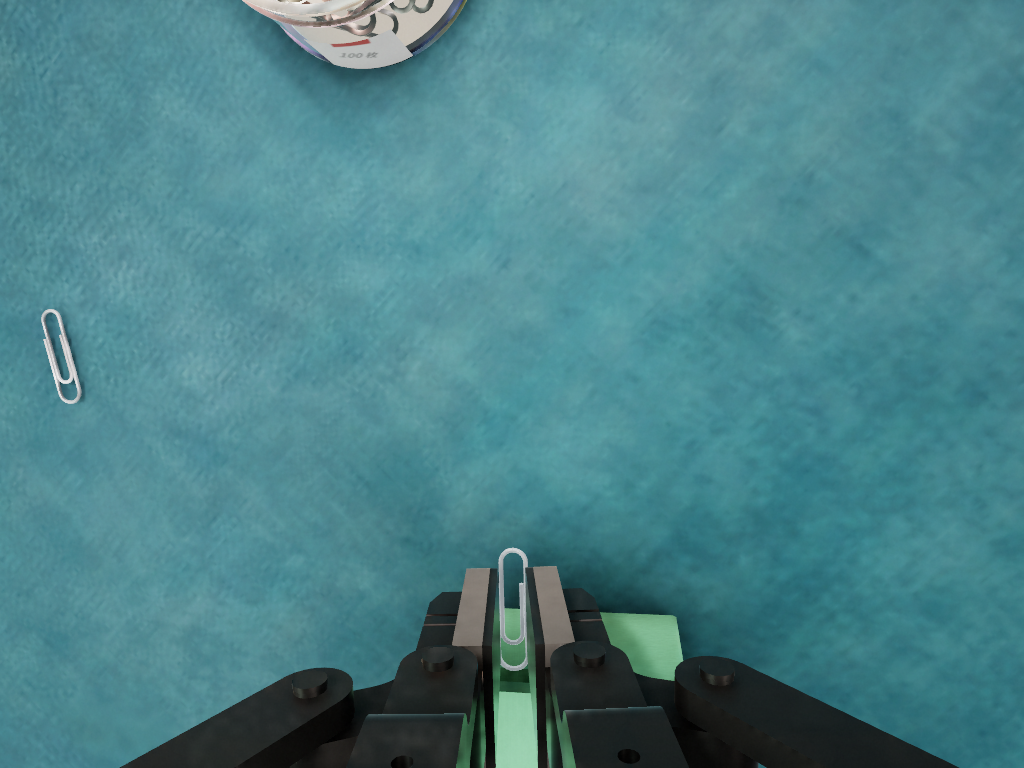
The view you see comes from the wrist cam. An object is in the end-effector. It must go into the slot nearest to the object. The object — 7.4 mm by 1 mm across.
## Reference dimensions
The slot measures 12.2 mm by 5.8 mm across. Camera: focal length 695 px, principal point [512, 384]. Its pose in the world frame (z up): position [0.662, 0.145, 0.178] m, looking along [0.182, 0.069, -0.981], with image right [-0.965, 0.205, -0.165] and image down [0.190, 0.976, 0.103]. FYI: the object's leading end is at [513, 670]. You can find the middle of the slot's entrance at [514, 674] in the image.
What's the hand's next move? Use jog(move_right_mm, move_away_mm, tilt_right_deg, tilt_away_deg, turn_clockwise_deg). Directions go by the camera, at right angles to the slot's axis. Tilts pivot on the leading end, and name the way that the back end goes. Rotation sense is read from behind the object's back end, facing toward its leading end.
jog(0.2, -0.2, 0, 1, 2)
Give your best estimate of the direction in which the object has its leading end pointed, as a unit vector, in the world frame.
[0.18, 0.98, -0.01]
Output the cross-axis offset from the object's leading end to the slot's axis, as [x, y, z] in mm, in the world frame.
[-0.2, 0.0, 0.2]
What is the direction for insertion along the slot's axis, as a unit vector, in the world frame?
[0.18, 0.98, 0.00]
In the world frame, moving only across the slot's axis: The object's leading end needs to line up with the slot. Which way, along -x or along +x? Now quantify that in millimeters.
-x, 0.2 mm
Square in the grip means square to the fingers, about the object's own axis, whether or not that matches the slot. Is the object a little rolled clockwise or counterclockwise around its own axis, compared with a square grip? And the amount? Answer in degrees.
Clockwise, 8 degrees
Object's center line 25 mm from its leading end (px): [510, 561]
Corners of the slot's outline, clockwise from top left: [490, 666], [543, 669], [540, 683], [485, 680]
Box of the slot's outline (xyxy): [485, 666, 543, 683]
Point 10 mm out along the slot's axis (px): [513, 631]
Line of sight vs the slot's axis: 62 degrees
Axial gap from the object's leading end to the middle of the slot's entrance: 0.9 mm
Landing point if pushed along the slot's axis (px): [513, 674]
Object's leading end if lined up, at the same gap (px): [514, 671]
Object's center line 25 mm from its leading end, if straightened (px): [510, 560]
